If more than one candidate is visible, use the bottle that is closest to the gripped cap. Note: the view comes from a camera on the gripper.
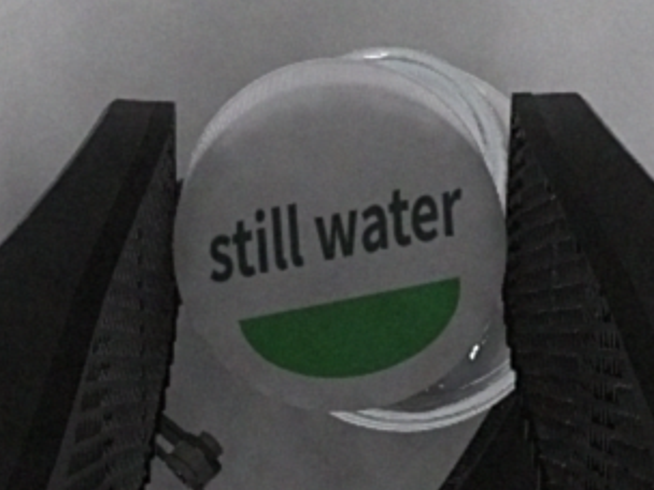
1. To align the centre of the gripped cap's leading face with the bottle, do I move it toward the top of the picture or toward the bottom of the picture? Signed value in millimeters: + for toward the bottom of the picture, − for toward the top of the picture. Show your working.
Leading end at (337, 211), bottle at (386, 151)
Gap along the axis ≈ 15.2 mm
Pushed straight on, it lands at (345, 231)
Its miss has a component of 79.4 px toward the bottom of the picture
Scale that way ≈ 8.99 px/mm
Offset = 79.4 / 8.99 = 8.8 mm
=> -8.8

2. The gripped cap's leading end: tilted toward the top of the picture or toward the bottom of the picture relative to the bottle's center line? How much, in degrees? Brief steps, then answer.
Leading end at (337, 211)
10 mm back along its center line: (340, 244)
If it were straight, that would be at (330, 195)
The difference has a component of 47.7 px toward the bottom of the picture
At about 11.02 px/mm, that's 47.7 / 11.02 = 4.3 mm
Its rear end leans asin(4.3 / 10) = 25° that way, so its leading end points toward the top of the picture
=> 25° up

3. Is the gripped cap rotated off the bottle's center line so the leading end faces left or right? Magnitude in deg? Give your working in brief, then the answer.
Leading end at (337, 211)
10 mm back along its center line: (340, 244)
If it were straight, that would be at (330, 195)
The difference has a component of 8.9 px right
At about 10.73 px/mm, that's 8.9 / 10.73 = 0.8 mm
Its rear end leans asin(0.8 / 10) = 5° that way, so its leading end points left
=> 5° left
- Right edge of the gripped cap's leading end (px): (492, 205)
